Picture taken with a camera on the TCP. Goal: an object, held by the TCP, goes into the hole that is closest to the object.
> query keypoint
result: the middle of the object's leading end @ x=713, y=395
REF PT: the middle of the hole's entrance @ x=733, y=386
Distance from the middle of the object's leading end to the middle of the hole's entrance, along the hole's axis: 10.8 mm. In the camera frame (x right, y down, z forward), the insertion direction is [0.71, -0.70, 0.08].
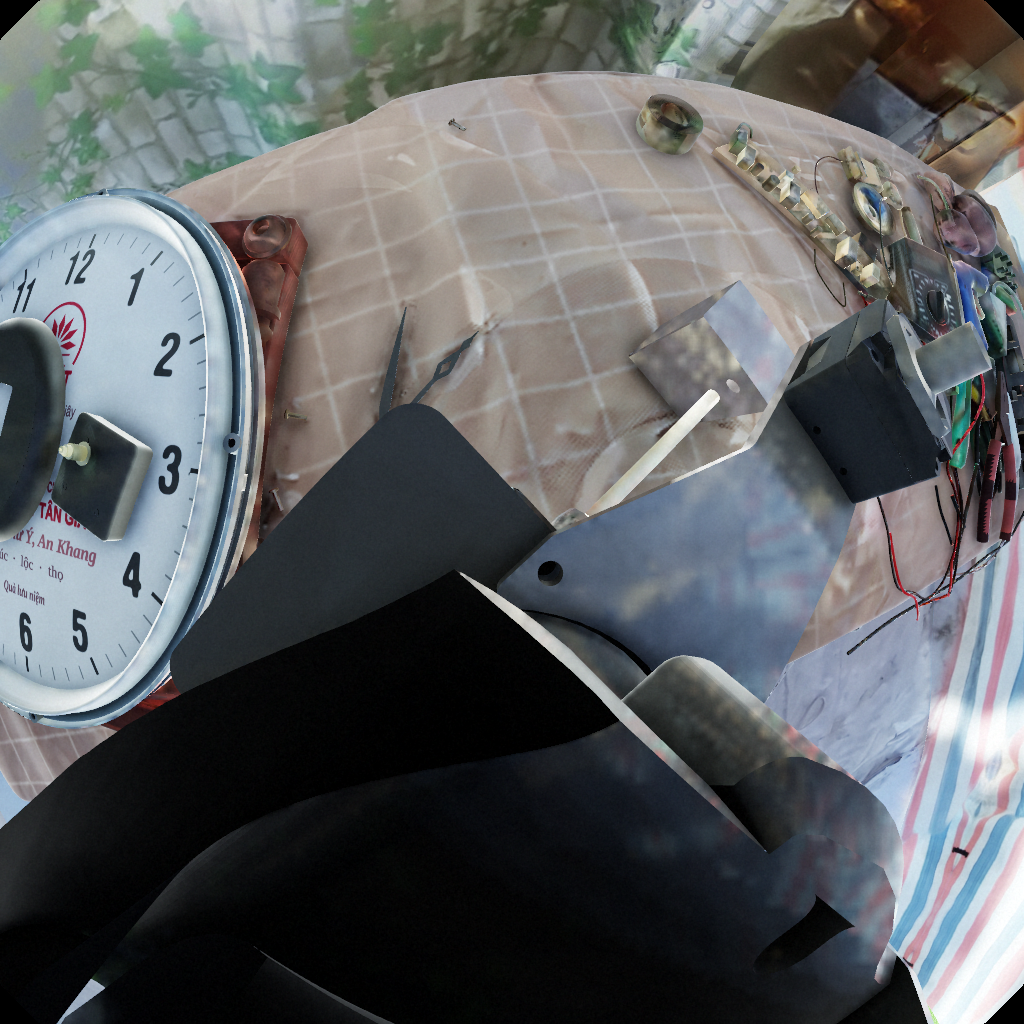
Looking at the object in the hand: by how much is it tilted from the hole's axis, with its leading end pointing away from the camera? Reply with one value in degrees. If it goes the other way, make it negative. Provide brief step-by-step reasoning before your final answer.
If it were straight, the object would be seen about 58° from end-on
It's seen about 51° from end-on
Its rear end leans 58 - 51 = 7° towards the camera, so its leading end points away from the camera
Answer: +7
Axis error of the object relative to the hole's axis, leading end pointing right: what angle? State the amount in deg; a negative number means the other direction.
-1
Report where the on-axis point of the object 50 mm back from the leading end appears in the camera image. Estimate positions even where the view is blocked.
x=645, y=471
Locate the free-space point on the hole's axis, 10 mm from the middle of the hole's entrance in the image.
x=720, y=400
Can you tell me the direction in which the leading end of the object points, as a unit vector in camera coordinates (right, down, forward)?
[0.70, -0.68, 0.21]
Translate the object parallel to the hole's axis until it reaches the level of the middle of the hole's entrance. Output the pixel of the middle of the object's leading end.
x=727, y=380
